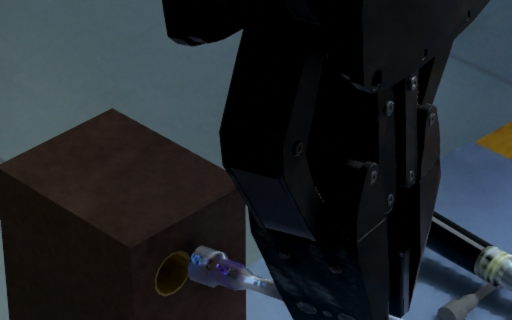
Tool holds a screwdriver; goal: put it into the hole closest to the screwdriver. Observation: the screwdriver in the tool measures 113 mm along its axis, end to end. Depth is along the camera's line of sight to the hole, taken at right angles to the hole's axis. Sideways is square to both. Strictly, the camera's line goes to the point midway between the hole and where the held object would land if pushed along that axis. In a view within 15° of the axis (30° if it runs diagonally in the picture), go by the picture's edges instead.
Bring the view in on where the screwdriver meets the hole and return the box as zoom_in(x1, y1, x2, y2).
zoom_in(100, 120, 300, 320)
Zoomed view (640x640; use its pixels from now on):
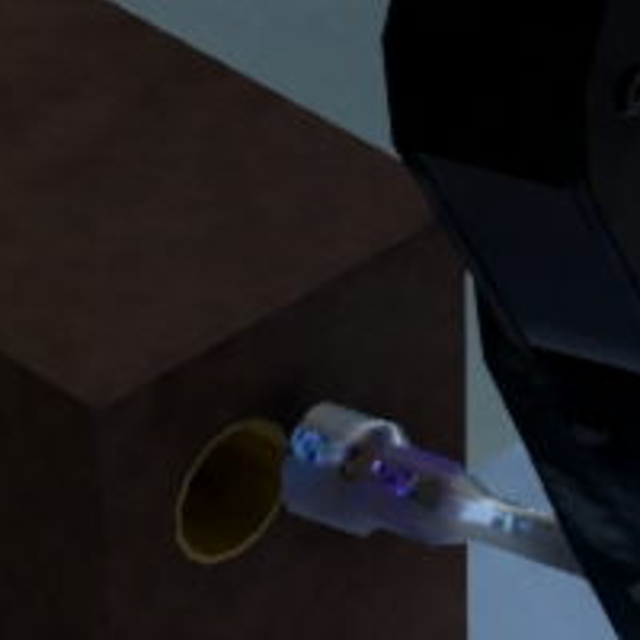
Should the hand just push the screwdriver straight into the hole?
No. Swing the screwdriver's tail end 11° toward the bottom of the picture and 7° toward the viewer, pivoting on its leading end. Move the screwdriver 6.2 mm toward the bottom of the picture and 2.0 mm toward the viewer. Then push it straight in.
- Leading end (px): (313, 457)
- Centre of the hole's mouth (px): (233, 491)
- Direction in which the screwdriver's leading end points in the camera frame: [-0.85, -0.26, 0.46]
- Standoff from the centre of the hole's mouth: 4.2 mm
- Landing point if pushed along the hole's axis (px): (280, 438)
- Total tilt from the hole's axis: 13°
